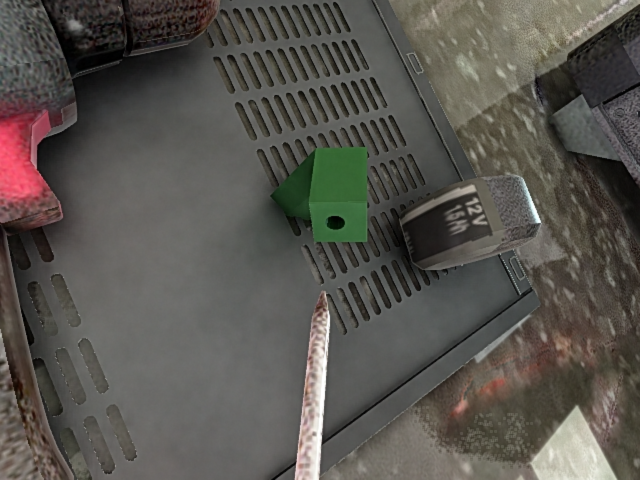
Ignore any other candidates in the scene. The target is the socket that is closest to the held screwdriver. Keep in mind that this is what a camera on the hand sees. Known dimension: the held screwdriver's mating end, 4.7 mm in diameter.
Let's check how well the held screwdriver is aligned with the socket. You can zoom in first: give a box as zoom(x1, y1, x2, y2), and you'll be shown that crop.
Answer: zoom(180, 150, 430, 400)
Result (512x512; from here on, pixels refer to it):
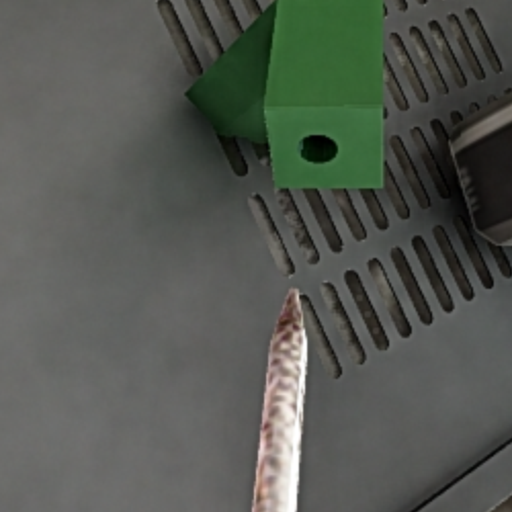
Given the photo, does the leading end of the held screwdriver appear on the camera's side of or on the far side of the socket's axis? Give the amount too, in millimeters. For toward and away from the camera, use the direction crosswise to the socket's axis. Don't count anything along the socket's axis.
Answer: 0 mm
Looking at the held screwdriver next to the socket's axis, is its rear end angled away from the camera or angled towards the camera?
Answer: Towards
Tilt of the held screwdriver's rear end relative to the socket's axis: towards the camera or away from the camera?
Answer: Towards
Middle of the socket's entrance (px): (317, 149)
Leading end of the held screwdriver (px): (293, 290)
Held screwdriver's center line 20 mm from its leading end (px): (282, 416)
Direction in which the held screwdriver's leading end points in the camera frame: [0.08, -0.67, 0.74]
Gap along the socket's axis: 27 mm
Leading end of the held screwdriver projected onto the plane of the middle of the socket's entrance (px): (305, 150)
